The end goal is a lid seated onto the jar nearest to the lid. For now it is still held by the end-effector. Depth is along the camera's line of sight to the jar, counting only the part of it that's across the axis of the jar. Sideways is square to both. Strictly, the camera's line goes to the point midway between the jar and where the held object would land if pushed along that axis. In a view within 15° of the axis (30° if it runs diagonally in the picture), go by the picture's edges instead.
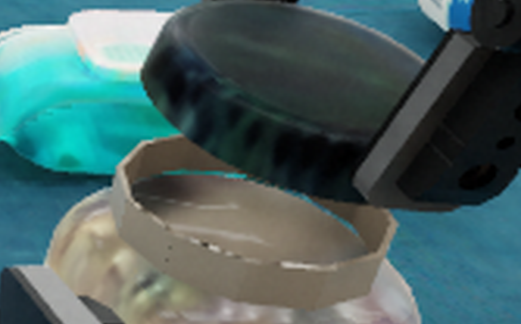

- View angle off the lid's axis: 64°
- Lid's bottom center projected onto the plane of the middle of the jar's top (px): (261, 181)
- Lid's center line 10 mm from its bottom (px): (304, 78)
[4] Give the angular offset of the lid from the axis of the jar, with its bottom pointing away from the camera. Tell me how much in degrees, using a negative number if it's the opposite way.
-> +2
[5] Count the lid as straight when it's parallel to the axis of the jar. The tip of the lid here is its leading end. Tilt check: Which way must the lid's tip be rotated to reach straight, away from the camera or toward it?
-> The tip must be rotated 2° toward the camera.
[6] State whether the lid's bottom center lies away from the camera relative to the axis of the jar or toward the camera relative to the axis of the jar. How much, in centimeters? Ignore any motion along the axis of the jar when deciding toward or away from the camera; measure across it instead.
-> Away, 0.71 cm
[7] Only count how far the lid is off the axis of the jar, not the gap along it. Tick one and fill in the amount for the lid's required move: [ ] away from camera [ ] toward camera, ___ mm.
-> Toward camera, 7.1 mm
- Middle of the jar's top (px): (250, 193)
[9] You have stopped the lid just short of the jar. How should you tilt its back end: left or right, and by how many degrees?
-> Left, 12°
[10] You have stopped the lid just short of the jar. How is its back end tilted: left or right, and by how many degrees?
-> Right, 12°
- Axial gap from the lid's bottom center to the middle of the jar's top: 1.96 cm
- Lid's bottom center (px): (282, 112)
